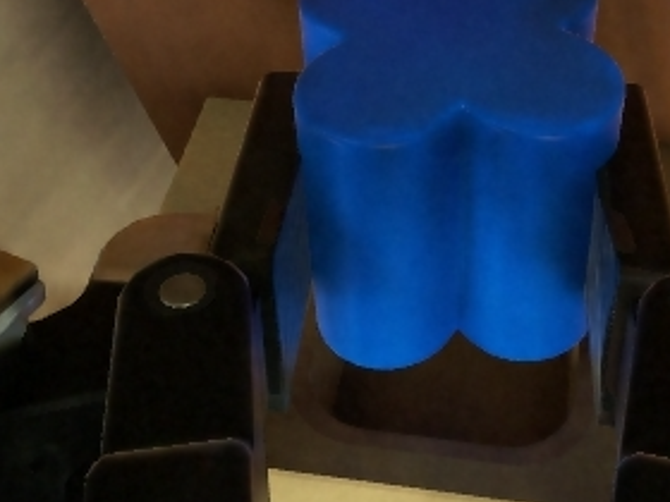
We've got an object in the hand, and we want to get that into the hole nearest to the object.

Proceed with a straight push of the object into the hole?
Not yet. Roll the object 12.0° clockwise, as seen from its tail end. Then slide it straight in.
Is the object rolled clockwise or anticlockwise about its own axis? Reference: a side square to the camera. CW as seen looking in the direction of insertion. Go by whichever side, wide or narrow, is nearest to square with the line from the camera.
Anticlockwise
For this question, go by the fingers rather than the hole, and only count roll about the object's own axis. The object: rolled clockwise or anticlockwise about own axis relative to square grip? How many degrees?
Anticlockwise, 6.6°
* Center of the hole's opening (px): x=450, y=327
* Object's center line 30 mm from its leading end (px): x=453, y=95
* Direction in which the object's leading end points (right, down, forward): [0.01, 0.76, 0.65]
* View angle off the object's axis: 39.8°
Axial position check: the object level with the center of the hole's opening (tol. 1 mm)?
No
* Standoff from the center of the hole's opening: 15 mm
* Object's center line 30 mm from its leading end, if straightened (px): x=454, y=95
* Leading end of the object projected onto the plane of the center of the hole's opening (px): x=449, y=325
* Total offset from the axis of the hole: 0 mm
